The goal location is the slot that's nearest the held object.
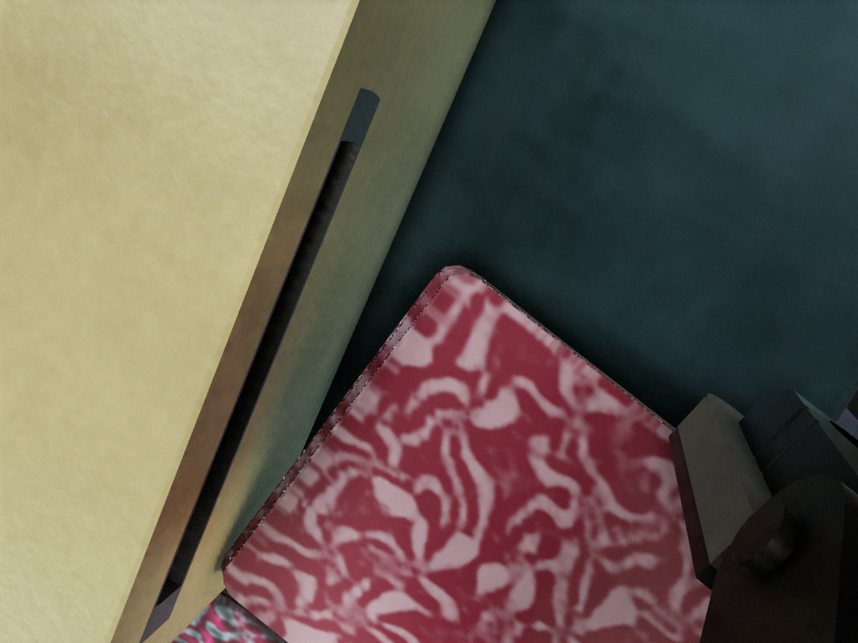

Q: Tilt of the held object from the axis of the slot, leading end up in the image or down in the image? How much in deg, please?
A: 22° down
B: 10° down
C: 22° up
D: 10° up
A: D

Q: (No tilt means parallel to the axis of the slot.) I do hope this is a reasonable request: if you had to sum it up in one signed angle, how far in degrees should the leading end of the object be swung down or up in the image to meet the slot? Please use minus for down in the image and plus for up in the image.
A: -10°

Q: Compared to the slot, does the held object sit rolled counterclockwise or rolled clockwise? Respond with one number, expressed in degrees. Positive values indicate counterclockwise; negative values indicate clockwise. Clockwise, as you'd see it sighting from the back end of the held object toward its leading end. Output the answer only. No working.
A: +1

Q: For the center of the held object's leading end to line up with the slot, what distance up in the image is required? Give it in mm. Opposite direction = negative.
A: +0.1

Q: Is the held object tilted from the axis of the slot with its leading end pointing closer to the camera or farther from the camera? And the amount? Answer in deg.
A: 8° closer

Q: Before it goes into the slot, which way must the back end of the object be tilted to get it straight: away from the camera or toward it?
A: The back end must be tilted 8° toward the camera.

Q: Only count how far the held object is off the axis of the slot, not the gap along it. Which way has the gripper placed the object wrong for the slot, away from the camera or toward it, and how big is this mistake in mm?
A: Away from the camera, 14.9 mm.
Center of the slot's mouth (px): (252, 387)
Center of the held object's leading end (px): (320, 425)
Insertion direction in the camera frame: [-0.88, -0.44, 0.14]
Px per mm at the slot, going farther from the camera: 2.5
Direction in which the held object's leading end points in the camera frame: [-0.79, -0.62, 0.03]
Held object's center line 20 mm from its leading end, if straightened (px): (455, 496)
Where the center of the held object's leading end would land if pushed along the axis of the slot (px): (280, 403)
